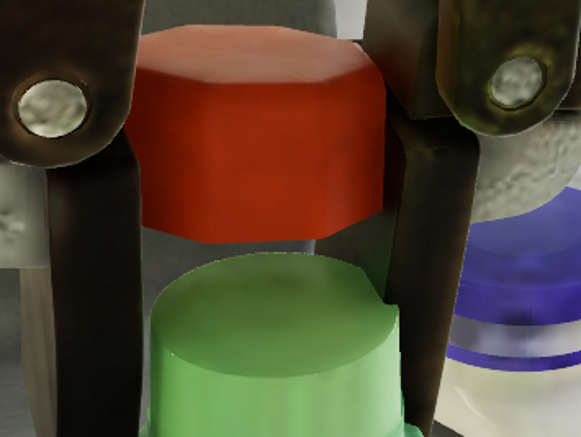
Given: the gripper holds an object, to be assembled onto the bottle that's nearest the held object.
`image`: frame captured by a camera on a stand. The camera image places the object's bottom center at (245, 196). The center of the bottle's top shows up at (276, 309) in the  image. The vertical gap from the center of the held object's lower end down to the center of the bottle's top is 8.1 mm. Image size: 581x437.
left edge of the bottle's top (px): (148, 314)
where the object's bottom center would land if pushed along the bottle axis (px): (247, 274)
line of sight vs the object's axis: 71°

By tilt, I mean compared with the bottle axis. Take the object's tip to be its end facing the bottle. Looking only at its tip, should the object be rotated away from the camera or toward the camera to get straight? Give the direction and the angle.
Away from the camera, 8°

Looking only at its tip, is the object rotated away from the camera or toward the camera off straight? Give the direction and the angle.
Toward the camera, 8°
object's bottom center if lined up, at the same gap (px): (274, 230)

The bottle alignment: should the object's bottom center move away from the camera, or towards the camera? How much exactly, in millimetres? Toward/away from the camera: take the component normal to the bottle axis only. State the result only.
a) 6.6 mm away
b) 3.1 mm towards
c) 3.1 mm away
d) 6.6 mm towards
d
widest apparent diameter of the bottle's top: 252 px
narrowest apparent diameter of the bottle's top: 126 px

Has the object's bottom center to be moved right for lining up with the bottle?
yes
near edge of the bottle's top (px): (278, 378)

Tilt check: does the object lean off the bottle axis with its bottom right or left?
left
